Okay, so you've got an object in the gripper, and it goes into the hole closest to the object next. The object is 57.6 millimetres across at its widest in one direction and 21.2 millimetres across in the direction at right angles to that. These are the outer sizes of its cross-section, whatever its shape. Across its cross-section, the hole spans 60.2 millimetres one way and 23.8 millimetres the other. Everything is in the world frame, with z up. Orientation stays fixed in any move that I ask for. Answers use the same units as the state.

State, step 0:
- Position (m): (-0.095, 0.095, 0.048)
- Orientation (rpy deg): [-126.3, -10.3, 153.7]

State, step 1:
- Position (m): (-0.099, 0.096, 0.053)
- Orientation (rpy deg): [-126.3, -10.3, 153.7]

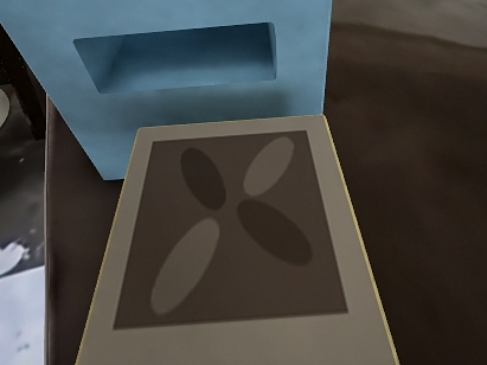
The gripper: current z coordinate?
0.053 m
